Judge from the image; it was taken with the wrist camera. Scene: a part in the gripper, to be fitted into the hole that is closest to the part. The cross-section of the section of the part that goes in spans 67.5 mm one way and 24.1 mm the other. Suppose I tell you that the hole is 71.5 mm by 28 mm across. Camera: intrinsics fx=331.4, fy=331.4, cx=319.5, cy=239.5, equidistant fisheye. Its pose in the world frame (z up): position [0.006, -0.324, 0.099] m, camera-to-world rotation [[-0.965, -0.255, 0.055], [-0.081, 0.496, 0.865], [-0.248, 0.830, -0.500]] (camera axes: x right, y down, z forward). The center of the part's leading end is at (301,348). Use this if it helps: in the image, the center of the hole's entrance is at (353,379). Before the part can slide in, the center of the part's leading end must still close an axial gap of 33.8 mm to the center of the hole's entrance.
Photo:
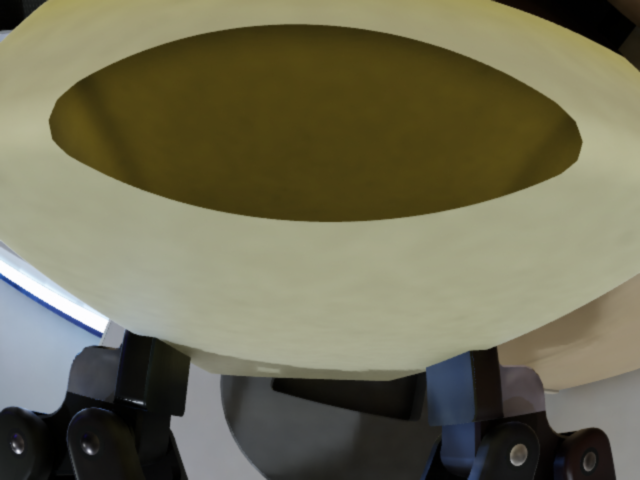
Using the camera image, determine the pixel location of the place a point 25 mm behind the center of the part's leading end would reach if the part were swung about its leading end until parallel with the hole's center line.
(303,332)

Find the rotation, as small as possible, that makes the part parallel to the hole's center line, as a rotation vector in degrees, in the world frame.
[1, 0, 0]

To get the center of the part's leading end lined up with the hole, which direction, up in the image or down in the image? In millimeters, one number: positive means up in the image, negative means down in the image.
-8.1

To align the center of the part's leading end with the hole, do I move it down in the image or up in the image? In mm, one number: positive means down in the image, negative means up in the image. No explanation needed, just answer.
+8.1

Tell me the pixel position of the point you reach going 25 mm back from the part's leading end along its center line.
(303,333)

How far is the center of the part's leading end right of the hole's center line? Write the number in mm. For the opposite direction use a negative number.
-24.7

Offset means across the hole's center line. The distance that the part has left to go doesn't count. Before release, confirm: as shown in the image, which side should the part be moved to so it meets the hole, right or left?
Right

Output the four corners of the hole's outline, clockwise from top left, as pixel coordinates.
(285,332), (429,366), (419,422), (268,389)

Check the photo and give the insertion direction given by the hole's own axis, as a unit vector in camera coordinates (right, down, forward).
[-0.08, 0.50, 0.86]

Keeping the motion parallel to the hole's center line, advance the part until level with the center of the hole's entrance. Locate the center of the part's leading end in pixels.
(299,362)

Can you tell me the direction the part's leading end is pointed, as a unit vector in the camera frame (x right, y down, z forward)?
[-0.08, 0.48, 0.87]

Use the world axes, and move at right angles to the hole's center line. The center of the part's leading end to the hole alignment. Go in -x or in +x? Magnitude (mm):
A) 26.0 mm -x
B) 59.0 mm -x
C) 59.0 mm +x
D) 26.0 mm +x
A

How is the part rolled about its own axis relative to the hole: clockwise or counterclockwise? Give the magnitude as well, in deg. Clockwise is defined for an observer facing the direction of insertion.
13 degrees counterclockwise

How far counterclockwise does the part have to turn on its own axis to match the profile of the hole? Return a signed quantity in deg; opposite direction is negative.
-13

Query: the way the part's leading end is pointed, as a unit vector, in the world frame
[0.00, 1.00, -0.02]

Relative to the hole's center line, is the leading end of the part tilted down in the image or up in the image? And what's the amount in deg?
1 degree up

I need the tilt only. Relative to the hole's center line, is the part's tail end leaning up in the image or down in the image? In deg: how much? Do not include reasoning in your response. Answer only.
1 degree down

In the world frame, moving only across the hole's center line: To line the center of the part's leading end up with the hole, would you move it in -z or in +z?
+z

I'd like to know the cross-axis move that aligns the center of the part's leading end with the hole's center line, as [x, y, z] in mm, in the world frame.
[-26.0, 0.0, 1.7]
